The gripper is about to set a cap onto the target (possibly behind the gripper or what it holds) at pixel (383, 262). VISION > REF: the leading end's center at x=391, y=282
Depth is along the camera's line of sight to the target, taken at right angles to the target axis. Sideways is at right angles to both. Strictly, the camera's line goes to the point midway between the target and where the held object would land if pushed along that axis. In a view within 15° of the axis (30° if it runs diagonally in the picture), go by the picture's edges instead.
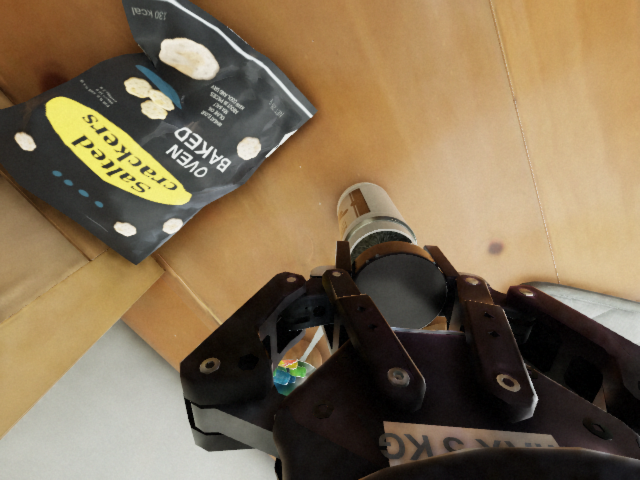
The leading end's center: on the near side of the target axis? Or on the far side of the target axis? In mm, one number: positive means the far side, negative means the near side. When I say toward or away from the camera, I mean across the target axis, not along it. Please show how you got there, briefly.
Leading end at x=391, y=282, target at x=383, y=262
Gap along the axis ≈ 18.9 mm
Pushed straight on, it lands at x=384, y=263
Its miss has a component of 1.1 px to the far side
Scale that way ≈ 1.56 px/mm
Offset = 1.1 / 1.56 = 0.7 mm
So: +0.7
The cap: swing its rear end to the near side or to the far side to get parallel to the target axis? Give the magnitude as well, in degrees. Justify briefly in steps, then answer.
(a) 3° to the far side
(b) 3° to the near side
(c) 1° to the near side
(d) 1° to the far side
If it were straight, the cap would be seen about 36° from end-on
It's seen about 33° from end-on
Its rear end leans 36 - 33 = 3° to the near side, so its leading end points to the far side
So: a
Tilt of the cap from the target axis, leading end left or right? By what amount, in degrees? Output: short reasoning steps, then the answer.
Leading end at x=391, y=282
10 mm back along its center line: x=396, y=294
If it were straight, that would be at x=396, y=295
The difference has a component of 0.1 px left
At about 2.22 px/mm, that's 0.1 / 2.22 = 0.0 mm
Its rear end leans asin(0.0 / 10) = 0° that way
So: 0°
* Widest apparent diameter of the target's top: 75 px
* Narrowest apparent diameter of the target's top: 63 px
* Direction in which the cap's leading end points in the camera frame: [0.04, -0.39, 0.92]
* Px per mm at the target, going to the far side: 1.6
